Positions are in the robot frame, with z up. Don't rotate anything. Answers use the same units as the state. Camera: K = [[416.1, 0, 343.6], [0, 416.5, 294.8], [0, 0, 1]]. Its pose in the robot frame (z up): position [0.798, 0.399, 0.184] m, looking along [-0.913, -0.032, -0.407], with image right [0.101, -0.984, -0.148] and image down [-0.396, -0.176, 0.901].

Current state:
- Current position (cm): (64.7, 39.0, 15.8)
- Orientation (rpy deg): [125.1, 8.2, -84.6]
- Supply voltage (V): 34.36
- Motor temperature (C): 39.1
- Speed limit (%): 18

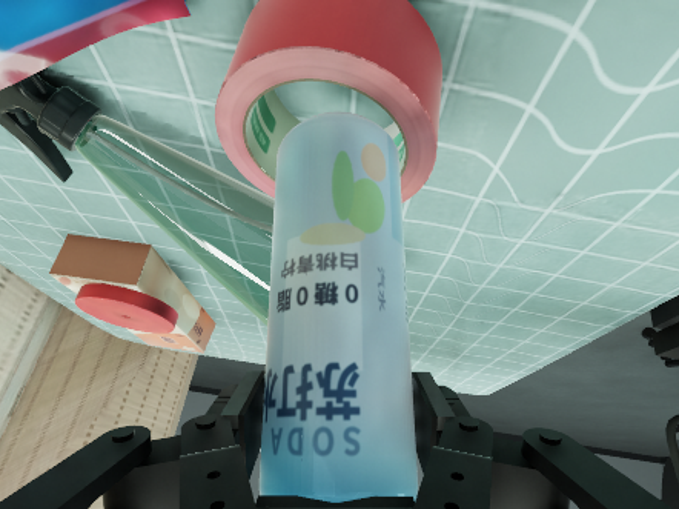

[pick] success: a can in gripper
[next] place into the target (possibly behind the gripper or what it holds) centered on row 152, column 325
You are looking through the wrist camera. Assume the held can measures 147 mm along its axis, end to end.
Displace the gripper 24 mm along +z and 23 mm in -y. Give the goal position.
(64.7, 36.7, 18.2)
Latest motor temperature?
39.1 C
